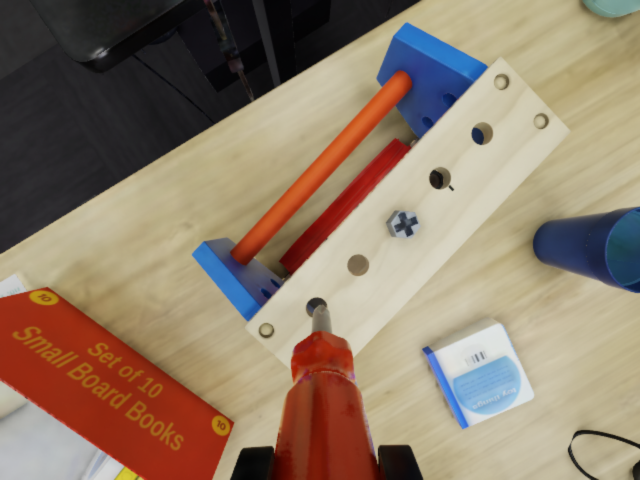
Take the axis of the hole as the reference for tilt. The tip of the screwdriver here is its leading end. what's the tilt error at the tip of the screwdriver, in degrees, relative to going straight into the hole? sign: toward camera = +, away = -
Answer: +4°
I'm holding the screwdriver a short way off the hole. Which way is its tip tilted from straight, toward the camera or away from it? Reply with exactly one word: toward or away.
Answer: toward
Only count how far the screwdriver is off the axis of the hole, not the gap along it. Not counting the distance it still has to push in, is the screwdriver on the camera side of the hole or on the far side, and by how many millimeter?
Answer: On the camera side, 5.9 mm.
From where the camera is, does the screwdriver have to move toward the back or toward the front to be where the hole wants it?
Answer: back
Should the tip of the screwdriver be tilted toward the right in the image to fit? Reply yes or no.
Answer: no
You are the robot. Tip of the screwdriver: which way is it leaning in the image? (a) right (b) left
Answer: a
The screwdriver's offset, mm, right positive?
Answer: 2.8 mm
